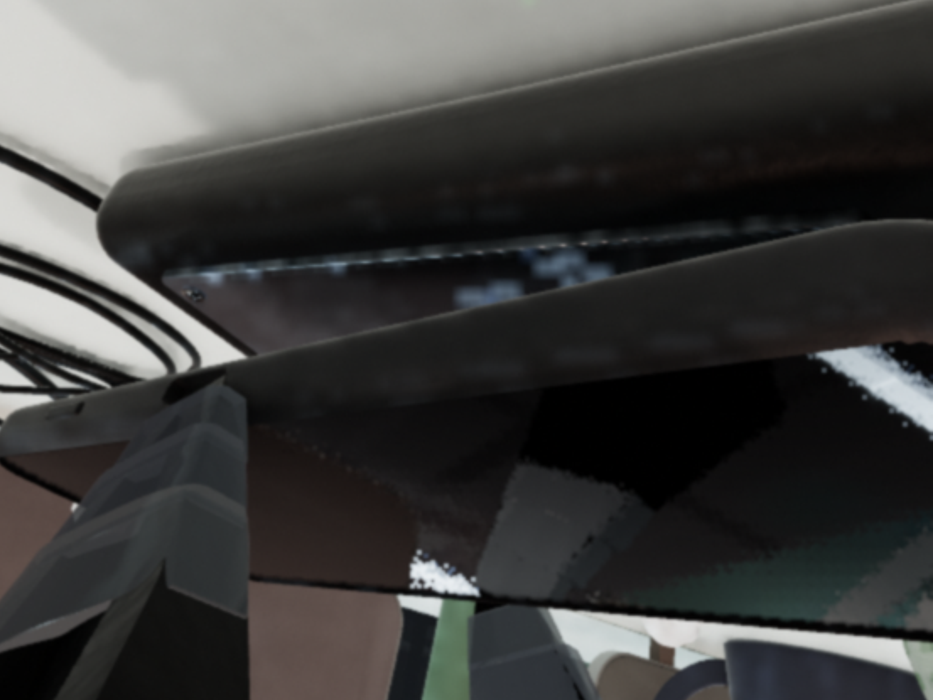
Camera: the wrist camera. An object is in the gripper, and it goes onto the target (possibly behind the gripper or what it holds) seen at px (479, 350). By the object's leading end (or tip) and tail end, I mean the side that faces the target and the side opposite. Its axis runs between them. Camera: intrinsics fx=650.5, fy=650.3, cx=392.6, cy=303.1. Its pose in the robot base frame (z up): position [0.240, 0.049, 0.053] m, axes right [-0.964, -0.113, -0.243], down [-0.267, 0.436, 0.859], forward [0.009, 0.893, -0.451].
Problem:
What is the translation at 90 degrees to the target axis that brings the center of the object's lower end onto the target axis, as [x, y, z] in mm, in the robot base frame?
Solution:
[-8.8, -1.3, 0.0]
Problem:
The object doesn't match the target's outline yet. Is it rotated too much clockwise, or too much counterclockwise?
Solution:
It's rotated too much counterclockwise.
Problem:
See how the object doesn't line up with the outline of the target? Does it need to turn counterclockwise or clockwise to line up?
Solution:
clockwise
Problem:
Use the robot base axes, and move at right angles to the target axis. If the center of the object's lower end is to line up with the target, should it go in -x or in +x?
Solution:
-x
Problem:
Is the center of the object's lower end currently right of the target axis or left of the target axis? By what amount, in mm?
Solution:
Left, 8.9 mm
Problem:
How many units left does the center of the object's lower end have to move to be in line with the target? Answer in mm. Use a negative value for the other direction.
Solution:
-8.9
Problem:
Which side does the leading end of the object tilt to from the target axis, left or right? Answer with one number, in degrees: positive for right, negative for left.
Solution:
0
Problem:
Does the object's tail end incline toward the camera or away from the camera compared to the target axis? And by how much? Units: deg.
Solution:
Toward, 8°
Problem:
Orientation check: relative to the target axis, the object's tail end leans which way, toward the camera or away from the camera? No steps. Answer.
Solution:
Toward
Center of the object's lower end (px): (403, 468)
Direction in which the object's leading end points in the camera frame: [0.23, -0.79, 0.57]
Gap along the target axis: 25.7 mm
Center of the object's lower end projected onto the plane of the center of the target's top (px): (434, 341)
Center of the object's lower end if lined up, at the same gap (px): (452, 480)
